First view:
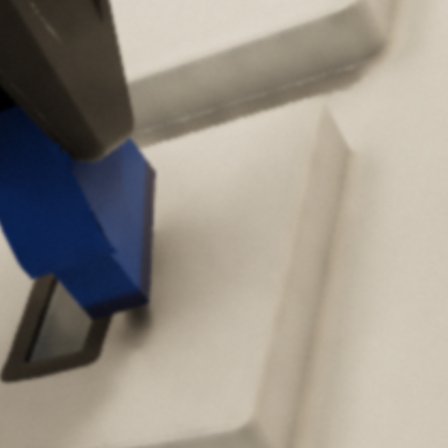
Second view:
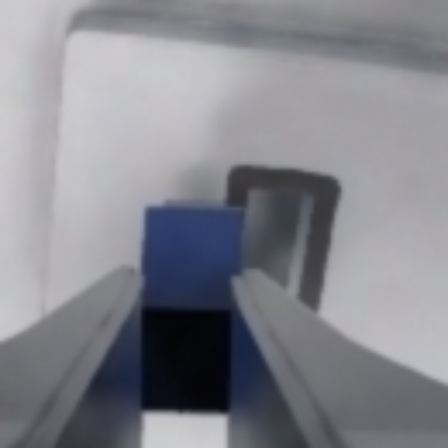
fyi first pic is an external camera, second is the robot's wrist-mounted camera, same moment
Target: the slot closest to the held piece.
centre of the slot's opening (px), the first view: x=73, y=294
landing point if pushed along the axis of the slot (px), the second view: x=192, y=267
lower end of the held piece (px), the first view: x=124, y=244
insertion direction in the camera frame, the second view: [0.03, -0.48, 0.88]
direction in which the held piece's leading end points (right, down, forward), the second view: [0.04, -0.32, 0.95]
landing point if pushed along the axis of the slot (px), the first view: x=144, y=274
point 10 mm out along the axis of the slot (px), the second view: x=274, y=312
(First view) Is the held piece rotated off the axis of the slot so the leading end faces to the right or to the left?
right
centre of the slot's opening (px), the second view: x=269, y=272
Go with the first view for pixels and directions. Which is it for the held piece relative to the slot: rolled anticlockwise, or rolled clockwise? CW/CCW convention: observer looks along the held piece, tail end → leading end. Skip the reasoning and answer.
anticlockwise
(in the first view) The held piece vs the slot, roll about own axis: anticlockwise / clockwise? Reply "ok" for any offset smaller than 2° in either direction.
anticlockwise
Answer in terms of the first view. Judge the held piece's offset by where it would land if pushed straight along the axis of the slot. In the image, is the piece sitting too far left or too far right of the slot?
Right
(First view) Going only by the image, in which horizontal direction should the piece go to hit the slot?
Leftward
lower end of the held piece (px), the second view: x=192, y=284
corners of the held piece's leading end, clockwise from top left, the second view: x=163, y=199, x=225, y=201, x=220, y=366, x=160, y=364
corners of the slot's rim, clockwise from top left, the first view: x=64, y=243, x=122, y=228, x=82, y=350, x=21, y=364
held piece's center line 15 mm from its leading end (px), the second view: x=190, y=324
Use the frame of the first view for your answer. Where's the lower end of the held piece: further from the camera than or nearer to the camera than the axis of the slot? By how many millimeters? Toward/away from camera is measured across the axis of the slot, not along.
4.3 mm nearer
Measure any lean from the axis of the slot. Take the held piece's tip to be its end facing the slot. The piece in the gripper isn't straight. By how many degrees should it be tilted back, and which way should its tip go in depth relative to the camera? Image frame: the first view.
9°, tip toward the camera
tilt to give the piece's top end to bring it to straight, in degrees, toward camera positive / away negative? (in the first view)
-9°
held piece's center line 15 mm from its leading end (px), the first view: x=54, y=154
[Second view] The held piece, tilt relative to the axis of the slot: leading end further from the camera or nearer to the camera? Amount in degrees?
10° further
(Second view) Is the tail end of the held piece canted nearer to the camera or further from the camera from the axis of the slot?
nearer
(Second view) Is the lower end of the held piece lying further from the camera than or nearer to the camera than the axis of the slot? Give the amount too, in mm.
1.2 mm nearer
